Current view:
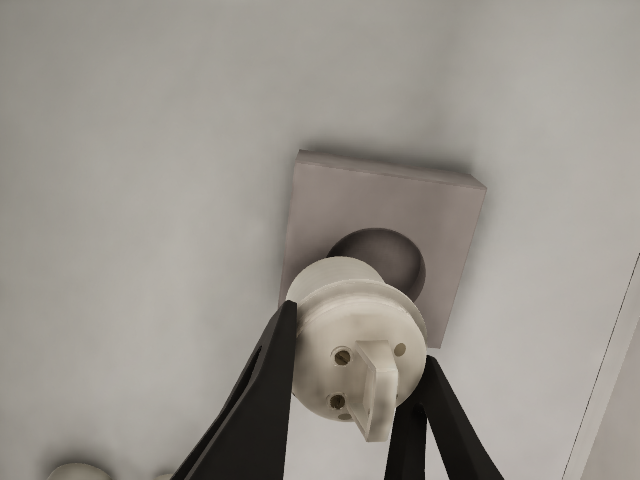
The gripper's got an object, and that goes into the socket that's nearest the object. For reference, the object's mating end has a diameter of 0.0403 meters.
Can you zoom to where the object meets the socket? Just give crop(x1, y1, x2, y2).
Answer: crop(180, 140, 520, 480)
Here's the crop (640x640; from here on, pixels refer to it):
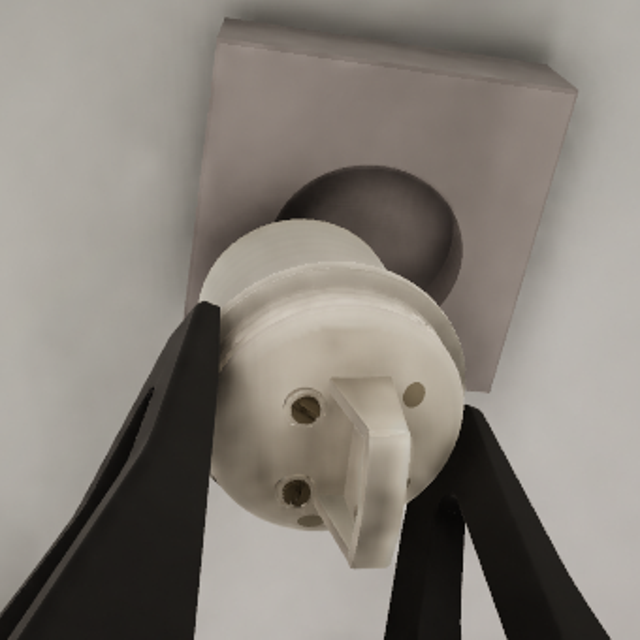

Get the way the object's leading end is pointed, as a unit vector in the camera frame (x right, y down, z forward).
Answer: [-0.13, -0.34, 0.93]

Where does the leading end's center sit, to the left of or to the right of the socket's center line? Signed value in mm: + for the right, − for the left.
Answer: -15.6

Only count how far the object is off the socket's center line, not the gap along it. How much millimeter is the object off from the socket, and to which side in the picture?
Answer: 15.6 mm to the left

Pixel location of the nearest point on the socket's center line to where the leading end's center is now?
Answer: (367, 274)

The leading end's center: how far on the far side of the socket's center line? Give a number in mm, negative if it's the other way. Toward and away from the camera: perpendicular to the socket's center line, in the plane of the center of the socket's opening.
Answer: 6.2

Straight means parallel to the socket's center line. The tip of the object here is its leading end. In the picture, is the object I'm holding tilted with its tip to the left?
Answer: Yes

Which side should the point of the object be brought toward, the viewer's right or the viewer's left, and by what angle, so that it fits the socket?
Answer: The viewer's right, 9°

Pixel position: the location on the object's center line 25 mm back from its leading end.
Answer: (317, 373)

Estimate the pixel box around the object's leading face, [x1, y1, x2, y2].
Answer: [198, 218, 388, 390]

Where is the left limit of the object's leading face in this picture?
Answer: (198, 324)

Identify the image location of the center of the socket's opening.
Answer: (364, 256)

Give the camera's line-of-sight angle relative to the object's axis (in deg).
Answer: 30

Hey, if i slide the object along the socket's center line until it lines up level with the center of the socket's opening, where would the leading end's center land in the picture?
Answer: (294, 288)
